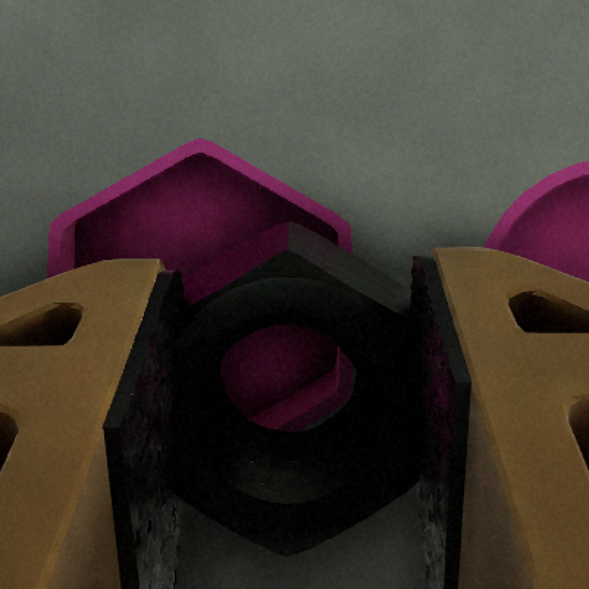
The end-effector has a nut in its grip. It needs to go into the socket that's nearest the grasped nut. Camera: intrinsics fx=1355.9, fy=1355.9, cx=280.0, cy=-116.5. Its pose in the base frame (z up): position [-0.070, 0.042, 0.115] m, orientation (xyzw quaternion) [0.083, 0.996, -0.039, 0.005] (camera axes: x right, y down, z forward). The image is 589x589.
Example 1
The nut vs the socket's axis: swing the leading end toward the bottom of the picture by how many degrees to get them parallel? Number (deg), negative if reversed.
3
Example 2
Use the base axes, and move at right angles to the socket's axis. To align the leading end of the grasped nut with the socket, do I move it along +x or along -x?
+x
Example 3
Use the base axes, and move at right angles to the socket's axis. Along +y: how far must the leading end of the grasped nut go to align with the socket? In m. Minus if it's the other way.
-0.004
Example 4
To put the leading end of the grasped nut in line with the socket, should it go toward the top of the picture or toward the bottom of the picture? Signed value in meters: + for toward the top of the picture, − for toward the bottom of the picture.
0.003
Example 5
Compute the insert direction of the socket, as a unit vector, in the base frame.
[0.00, 0.00, -1.00]
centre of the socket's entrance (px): (199, 309)
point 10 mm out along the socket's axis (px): (187, 344)
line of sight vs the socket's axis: 14 deg
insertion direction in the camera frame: [0.02, 0.08, 1.00]
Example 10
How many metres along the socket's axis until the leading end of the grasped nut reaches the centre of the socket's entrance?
Unclear from nearly end-on: probably 0.000 to 0.012 m. A side view would help.
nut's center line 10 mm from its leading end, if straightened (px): (287, 397)
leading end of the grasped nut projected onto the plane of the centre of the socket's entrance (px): (289, 344)
